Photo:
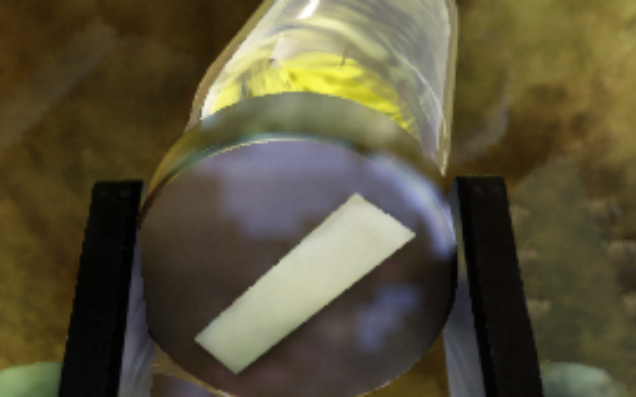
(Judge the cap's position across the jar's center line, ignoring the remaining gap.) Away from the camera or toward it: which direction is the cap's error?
Away from the camera.

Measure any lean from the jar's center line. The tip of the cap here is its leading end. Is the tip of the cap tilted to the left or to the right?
The tip is tilted to the left.
